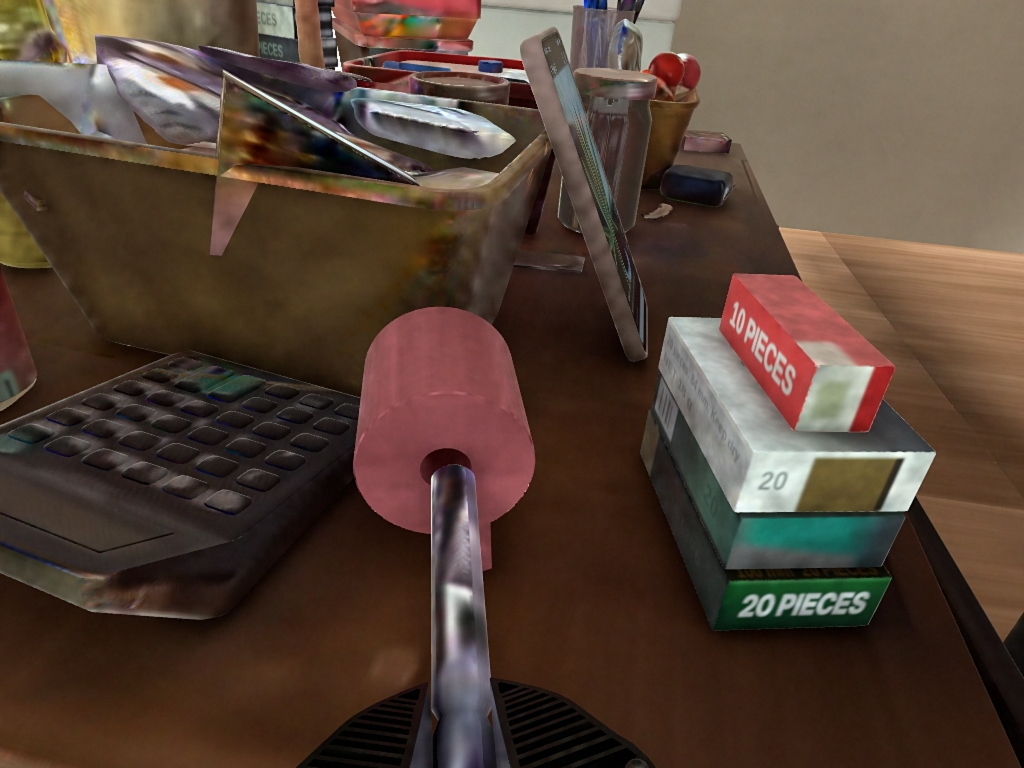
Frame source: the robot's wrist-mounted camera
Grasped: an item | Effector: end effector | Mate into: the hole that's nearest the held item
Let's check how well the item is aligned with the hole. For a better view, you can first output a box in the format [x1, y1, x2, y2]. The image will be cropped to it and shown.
[360, 420, 570, 630]
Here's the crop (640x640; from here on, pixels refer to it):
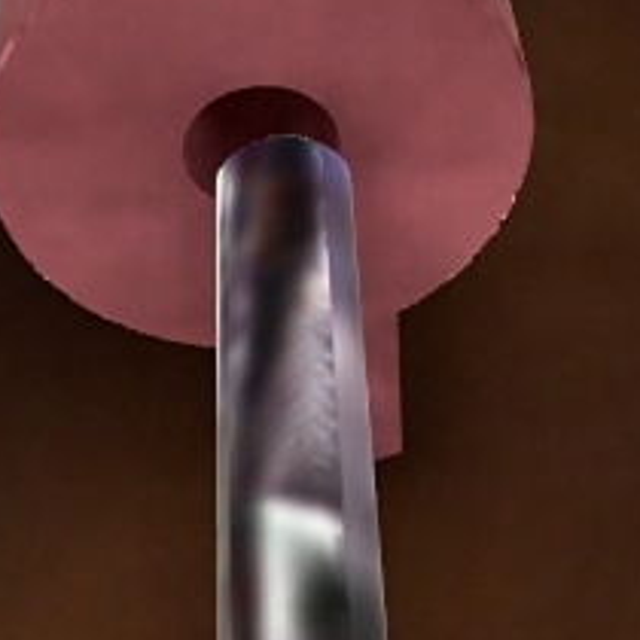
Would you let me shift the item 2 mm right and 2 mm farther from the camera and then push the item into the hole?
No. That move goes the wrong way. Swing the item's back end 12.2 deg closer to the camera, pivoting on its leading end. Shift the item 2 mm left and 2 mm farther from the camera. Then slide it straight in.
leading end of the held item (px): x=282, y=160
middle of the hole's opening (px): x=261, y=148
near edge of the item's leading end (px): x=280, y=124
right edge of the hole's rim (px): x=340, y=142
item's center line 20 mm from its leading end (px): x=289, y=332
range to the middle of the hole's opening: 21.1 cm
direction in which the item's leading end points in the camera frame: [-0.09, -0.69, 0.71]
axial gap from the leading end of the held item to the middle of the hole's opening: 4 mm
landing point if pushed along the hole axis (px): x=280, y=132
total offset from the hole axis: 3 mm
